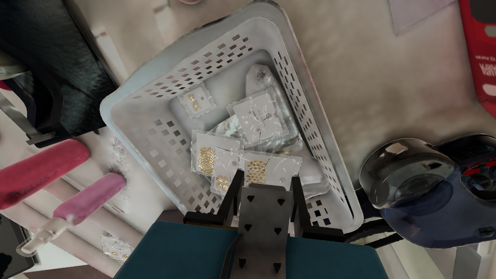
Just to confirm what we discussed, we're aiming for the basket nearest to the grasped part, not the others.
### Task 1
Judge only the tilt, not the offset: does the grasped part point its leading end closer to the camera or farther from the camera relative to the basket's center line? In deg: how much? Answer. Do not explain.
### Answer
closer, 1 degree
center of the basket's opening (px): x=241, y=172
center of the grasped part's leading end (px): x=270, y=179
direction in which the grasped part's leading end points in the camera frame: [0.11, -0.47, 0.88]
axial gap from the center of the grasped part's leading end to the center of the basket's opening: 6.2 mm
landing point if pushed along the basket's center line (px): x=270, y=175
